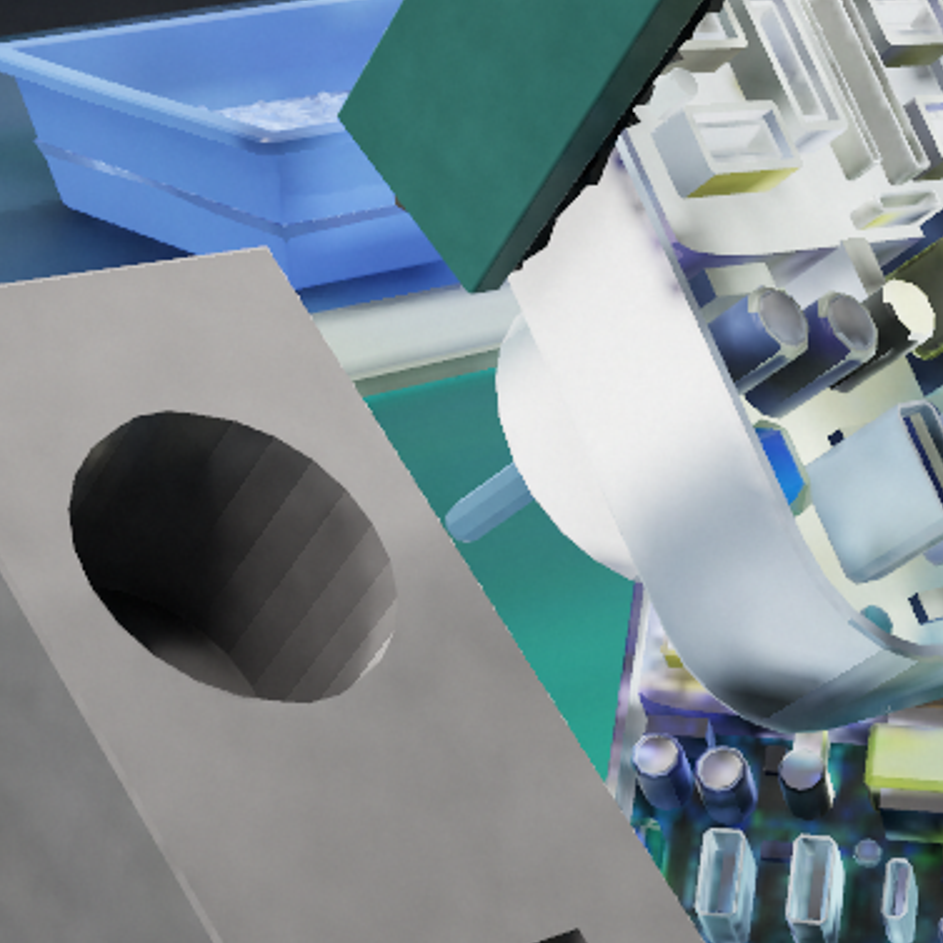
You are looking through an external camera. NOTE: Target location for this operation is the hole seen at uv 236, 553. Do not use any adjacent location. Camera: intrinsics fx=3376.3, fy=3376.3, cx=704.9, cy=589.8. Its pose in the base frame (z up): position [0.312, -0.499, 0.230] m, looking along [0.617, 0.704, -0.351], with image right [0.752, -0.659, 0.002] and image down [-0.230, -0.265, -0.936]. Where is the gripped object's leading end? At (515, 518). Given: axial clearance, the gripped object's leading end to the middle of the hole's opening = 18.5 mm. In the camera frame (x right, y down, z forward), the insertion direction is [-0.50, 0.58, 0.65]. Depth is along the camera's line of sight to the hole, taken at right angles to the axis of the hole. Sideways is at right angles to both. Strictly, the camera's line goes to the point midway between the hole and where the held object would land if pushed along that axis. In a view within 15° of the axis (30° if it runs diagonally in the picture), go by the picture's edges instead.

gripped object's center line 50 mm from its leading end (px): (811, 310)
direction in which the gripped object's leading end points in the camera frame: [-0.64, 0.41, 0.64]
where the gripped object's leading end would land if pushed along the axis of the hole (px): (441, 612)
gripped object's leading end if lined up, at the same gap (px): (306, 454)
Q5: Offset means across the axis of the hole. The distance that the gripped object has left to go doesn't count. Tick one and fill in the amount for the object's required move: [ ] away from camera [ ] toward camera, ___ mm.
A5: Toward camera, 11.9 mm
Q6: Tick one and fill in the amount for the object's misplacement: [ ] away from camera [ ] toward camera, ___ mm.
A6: Away from camera, 11.9 mm
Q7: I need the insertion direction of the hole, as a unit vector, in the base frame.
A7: [-0.11, 0.63, -0.77]
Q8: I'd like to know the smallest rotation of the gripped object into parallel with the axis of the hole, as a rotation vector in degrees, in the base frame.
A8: [-12, -4, -2]
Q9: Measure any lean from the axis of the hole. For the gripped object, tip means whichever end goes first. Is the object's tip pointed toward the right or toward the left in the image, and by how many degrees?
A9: Toward the left, 12.4°
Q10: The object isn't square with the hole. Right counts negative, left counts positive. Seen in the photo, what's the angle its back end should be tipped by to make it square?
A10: 12.4°
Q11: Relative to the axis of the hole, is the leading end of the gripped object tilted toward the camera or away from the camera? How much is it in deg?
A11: away, 2.3 deg
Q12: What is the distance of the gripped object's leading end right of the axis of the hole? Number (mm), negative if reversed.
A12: 22.7
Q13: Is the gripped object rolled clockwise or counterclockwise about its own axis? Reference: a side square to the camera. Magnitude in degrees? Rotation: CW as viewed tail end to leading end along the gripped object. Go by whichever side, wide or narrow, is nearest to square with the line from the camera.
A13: clockwise, 17.0 deg
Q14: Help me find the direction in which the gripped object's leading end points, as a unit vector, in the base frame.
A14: [-0.18, 0.77, -0.61]
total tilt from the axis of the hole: 12.6 deg
